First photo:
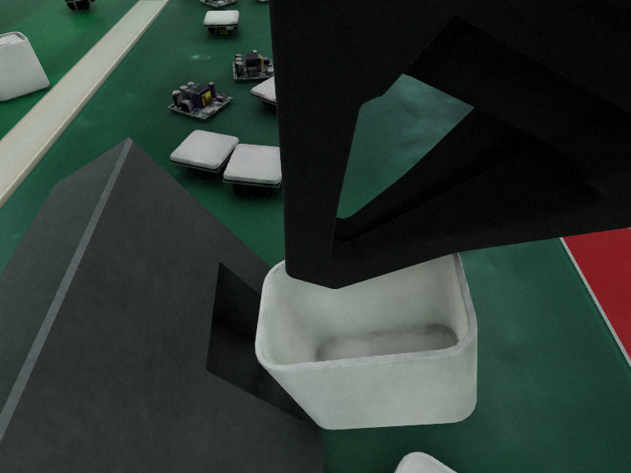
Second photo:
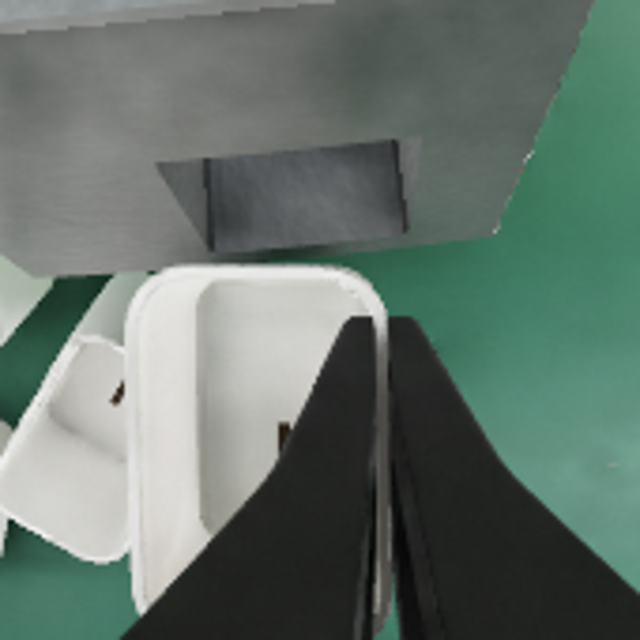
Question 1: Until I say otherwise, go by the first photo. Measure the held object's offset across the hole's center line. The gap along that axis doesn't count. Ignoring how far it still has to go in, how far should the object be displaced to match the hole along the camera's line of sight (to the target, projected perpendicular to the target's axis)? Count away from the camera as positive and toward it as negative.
+2.8 mm

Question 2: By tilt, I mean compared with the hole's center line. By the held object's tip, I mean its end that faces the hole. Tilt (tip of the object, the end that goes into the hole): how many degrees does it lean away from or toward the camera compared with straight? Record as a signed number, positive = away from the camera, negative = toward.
-8.1°

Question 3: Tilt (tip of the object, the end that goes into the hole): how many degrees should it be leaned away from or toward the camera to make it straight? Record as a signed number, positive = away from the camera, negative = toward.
8.1°

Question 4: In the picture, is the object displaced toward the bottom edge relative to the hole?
Yes

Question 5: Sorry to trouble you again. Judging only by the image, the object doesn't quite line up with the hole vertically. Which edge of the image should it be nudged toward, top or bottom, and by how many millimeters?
Top, 3.7 mm

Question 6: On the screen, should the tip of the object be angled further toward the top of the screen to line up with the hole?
No

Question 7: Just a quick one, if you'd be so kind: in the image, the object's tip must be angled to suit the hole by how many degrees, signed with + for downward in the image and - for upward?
+11.9°
